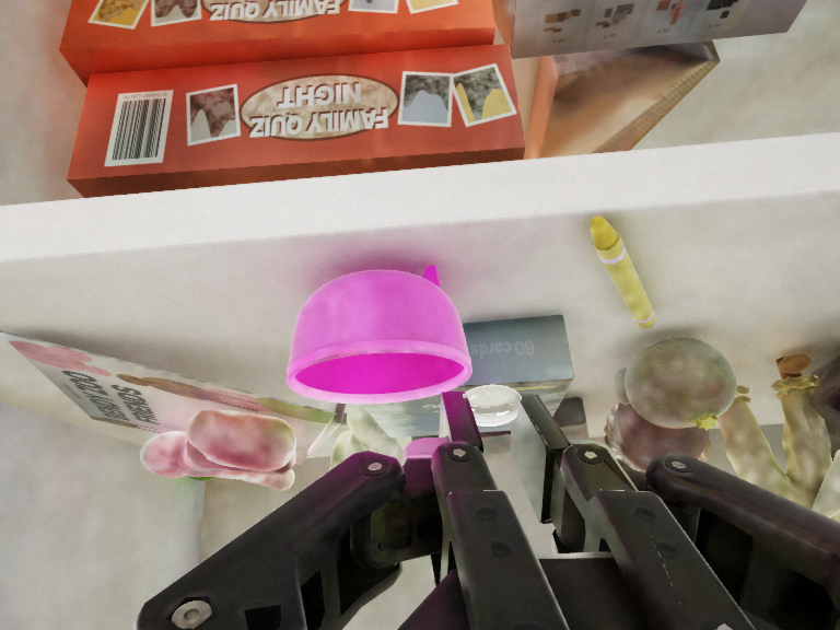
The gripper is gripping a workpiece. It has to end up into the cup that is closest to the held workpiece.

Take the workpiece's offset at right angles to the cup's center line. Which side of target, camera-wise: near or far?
Near.
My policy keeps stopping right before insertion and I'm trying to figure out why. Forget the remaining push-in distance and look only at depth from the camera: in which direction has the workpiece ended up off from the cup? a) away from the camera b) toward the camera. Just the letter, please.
b
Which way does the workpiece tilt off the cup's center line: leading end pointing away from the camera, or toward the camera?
Away
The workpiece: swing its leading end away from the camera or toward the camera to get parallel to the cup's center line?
Toward
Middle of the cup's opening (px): (380, 380)
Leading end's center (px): (489, 396)
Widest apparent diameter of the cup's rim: 172 px
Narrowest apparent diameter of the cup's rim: 48 px
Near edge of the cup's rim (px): (369, 353)
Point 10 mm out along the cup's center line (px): (381, 411)
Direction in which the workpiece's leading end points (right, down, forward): [-0.02, -0.81, 0.59]
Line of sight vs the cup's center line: 74°
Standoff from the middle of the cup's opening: 8.3 mm
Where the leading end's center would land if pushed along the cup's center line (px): (486, 370)
